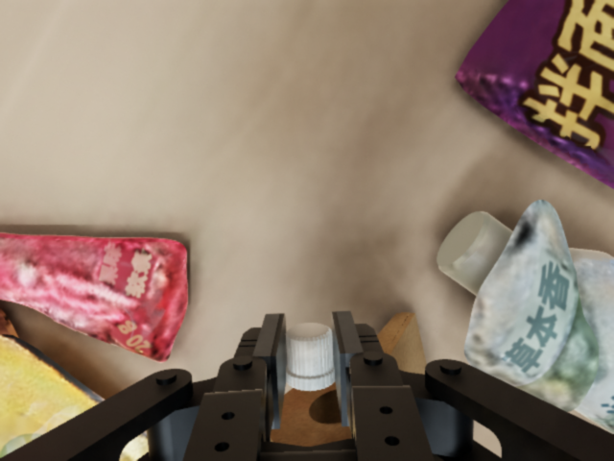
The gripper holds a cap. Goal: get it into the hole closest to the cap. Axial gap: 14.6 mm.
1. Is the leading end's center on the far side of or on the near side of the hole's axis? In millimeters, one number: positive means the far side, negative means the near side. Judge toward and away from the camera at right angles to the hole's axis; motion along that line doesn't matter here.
-4.2

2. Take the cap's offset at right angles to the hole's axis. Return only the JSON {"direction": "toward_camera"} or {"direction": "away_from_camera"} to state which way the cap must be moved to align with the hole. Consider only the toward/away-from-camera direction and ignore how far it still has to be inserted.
{"direction": "away_from_camera"}

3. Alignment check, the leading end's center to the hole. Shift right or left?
Right

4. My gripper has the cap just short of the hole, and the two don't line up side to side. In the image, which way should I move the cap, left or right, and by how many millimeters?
Right, 6.9 mm
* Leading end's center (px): (311, 379)
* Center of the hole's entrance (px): (337, 404)
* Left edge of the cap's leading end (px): (284, 381)
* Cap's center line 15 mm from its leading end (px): (309, 338)
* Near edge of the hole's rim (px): (343, 421)
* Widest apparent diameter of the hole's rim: 60 px
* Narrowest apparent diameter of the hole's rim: 33 px
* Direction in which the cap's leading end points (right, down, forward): [0.04, 0.99, 0.14]
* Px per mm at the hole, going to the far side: 1.5
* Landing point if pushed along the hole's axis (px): (321, 416)
